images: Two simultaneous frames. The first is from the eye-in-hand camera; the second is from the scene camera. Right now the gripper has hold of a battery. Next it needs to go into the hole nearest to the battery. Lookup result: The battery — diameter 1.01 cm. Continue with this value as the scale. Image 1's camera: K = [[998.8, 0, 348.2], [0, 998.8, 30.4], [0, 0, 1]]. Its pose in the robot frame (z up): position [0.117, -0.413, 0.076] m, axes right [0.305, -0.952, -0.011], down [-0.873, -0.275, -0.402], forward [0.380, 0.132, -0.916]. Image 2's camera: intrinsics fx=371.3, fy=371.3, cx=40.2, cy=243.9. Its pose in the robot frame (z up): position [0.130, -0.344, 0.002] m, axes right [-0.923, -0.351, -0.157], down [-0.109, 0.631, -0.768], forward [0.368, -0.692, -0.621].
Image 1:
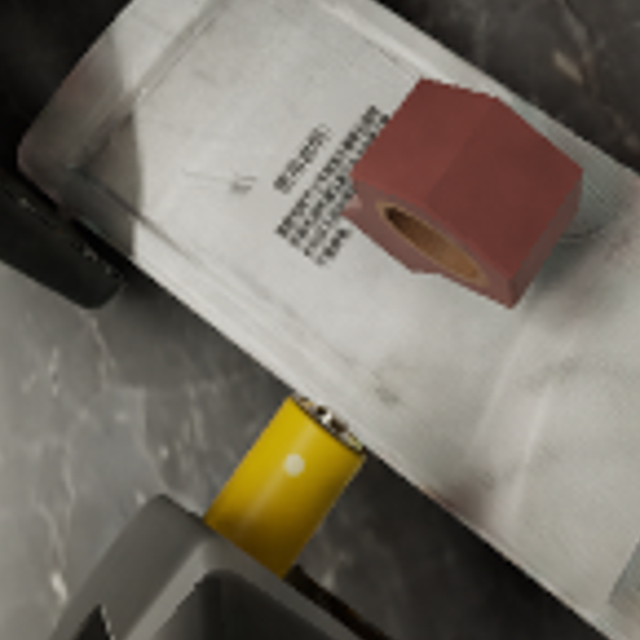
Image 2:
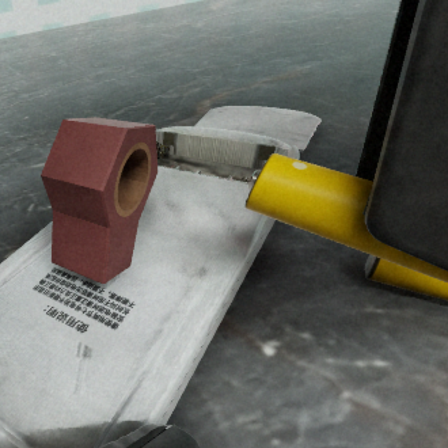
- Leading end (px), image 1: (336, 413)
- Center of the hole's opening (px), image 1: (430, 243)
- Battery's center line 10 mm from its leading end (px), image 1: (278, 496)
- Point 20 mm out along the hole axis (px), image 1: (328, 391)
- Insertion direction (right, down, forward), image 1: [0.59, -0.74, 0.32]
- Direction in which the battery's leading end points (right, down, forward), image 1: [0.60, -0.78, 0.17]
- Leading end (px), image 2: (251, 178)
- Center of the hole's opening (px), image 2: (133, 180)
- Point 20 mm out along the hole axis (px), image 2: (234, 203)
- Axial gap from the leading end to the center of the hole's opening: 21 mm
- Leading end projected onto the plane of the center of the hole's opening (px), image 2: (139, 157)
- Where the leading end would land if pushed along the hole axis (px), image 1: (450, 248)
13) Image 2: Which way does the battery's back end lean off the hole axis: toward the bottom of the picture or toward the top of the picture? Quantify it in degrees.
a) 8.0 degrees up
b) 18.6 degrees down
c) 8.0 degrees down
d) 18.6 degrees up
c
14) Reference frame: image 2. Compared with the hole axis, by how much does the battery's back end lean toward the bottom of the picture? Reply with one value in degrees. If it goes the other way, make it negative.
8.0
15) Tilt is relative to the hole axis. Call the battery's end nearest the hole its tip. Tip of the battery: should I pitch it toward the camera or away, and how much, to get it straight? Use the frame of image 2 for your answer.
Away, 3.6°
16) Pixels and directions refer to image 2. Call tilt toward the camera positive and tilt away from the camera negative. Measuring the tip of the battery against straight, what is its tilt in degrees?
+3.6°
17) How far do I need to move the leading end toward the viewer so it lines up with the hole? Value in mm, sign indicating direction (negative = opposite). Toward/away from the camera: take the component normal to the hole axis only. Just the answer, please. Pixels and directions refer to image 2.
0
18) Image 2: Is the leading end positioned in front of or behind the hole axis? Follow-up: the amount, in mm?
0 mm
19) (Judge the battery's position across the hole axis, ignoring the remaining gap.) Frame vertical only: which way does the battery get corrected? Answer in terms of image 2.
Toward the bottom
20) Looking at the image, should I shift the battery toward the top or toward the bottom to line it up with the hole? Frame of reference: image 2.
Shift it toward the bottom of the image.
